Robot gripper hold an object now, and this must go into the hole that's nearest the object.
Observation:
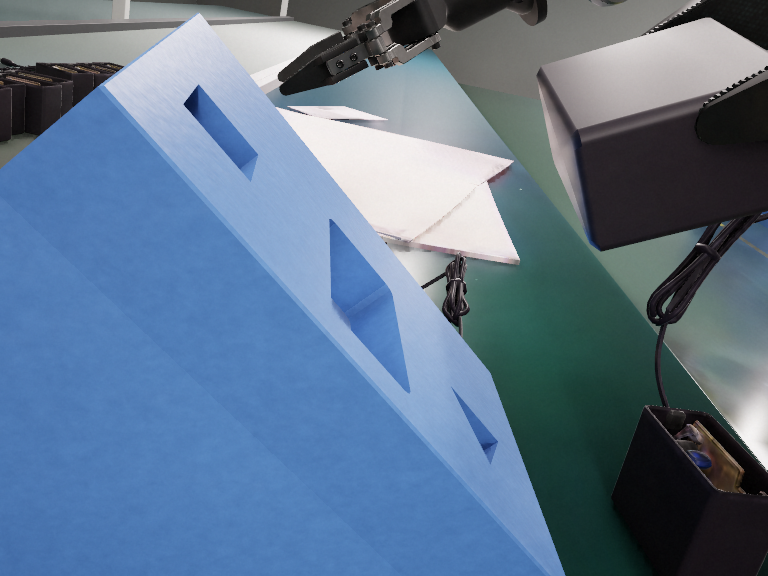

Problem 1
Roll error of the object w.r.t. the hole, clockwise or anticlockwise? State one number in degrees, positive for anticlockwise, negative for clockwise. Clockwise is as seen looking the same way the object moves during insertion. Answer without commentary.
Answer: +1.3

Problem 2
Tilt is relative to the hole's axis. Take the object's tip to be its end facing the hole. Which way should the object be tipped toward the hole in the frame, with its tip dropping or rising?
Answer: dropping

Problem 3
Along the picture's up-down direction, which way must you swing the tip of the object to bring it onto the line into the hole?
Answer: Downward

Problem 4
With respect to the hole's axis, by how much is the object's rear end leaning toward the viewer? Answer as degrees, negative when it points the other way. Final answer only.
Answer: -0.8

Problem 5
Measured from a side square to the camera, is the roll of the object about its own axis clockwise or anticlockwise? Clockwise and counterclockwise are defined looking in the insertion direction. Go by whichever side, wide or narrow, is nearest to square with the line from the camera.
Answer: Anticlockwise

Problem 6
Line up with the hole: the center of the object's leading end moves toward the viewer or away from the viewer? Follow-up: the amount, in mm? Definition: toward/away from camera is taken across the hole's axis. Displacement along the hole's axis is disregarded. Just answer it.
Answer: 2.4 mm away

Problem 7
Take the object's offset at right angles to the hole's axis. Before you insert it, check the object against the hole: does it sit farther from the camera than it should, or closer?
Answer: Closer

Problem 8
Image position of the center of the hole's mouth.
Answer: (366, 297)

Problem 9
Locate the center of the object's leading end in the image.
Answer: (561, 152)

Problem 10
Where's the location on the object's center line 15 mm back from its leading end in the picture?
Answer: (631, 133)

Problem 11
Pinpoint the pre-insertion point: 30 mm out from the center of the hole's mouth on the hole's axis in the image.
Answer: (472, 225)

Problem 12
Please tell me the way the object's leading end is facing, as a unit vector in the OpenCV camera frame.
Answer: [-0.95, 0.24, 0.18]
